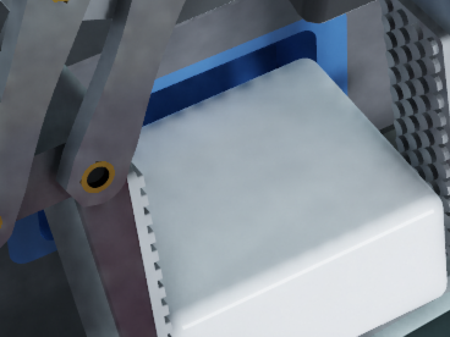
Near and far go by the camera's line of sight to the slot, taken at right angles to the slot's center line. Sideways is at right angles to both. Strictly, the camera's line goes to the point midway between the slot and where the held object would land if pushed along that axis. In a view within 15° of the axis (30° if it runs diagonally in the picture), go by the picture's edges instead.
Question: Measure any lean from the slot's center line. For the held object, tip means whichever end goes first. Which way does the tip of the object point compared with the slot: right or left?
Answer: Left
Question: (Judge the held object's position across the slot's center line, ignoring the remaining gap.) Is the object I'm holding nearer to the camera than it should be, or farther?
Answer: It's farther than it should be.
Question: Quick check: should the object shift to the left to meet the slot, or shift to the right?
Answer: It should shift to the right.
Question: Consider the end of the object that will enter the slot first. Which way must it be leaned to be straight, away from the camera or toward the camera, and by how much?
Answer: Toward the camera, 5°
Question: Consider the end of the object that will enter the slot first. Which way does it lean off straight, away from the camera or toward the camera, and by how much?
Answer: Away from the camera, 5°
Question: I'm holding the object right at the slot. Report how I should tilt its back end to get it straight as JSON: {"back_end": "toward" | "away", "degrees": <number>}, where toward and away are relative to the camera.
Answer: {"back_end": "away", "degrees": 5}
